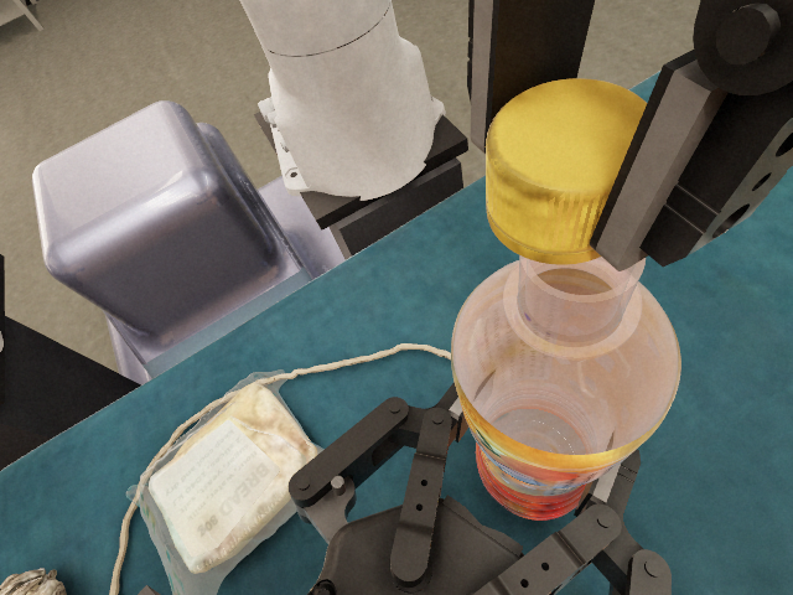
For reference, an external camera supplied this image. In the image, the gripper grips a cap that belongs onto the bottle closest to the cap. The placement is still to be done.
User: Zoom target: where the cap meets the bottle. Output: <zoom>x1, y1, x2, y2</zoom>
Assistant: <zoom>400, 50, 700, 350</zoom>
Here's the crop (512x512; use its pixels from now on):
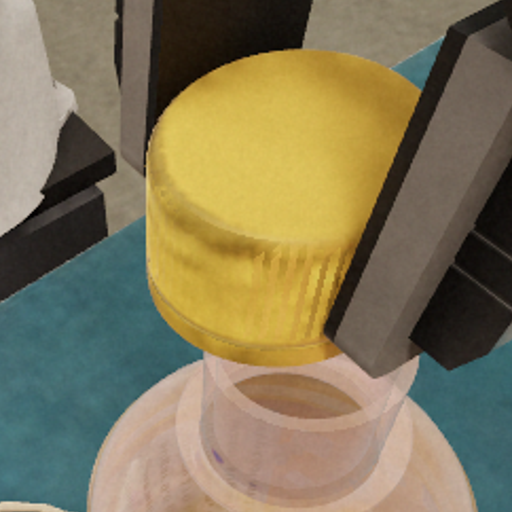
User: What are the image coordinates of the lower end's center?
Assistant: (271, 265)
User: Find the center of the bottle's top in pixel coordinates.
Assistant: (308, 344)
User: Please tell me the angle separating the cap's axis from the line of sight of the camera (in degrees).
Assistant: 40.3°
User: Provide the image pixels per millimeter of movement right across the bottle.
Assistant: 8.5
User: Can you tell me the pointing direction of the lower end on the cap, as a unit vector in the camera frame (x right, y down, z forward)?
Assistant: [0.19, 0.48, 0.85]
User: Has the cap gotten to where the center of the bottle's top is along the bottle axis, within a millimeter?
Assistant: no
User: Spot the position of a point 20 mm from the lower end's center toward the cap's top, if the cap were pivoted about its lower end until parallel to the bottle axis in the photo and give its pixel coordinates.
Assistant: (291, 135)
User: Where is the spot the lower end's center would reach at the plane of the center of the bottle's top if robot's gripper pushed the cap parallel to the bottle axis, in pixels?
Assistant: (266, 294)
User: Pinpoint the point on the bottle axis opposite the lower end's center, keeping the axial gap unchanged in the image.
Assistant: (315, 315)
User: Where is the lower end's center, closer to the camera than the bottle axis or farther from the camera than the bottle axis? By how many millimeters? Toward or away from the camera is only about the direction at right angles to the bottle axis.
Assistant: farther, 7.0 mm
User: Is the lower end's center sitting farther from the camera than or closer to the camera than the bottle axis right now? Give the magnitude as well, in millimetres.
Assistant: farther, 7.0 mm
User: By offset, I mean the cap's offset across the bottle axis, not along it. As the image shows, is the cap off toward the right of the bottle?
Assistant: No
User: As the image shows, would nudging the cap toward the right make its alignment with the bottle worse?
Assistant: No
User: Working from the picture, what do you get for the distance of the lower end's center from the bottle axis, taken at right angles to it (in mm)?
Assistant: 9.4 mm
